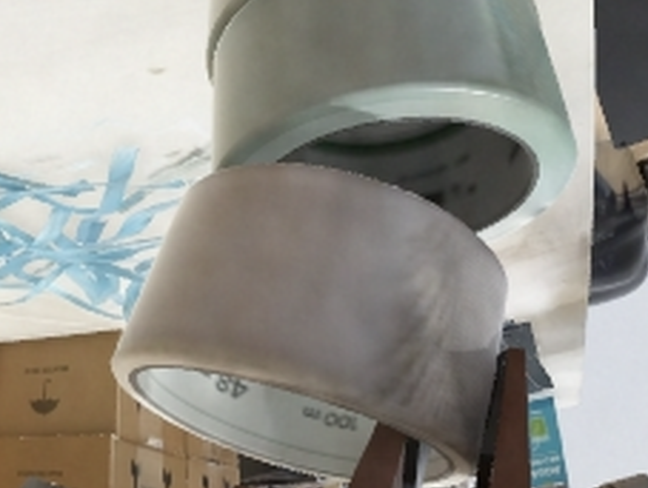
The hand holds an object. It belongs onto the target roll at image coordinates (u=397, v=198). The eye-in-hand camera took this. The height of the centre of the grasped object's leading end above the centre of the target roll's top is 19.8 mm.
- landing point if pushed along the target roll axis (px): (333, 199)
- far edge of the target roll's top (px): (399, 267)
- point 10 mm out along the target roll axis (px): (402, 230)
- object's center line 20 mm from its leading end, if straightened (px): (345, 336)
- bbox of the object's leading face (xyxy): [179, 159, 507, 337]

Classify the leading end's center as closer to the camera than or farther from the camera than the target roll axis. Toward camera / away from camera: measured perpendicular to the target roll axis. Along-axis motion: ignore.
closer

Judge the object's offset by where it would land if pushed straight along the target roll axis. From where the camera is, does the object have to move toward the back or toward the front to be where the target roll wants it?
back
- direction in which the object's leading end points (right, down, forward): [0.24, -0.75, 0.62]

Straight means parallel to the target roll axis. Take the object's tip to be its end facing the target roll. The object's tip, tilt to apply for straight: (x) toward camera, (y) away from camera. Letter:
x

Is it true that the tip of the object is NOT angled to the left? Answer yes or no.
yes

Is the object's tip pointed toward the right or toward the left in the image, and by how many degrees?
Toward the right, 19°
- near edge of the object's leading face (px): (327, 164)
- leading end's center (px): (339, 264)
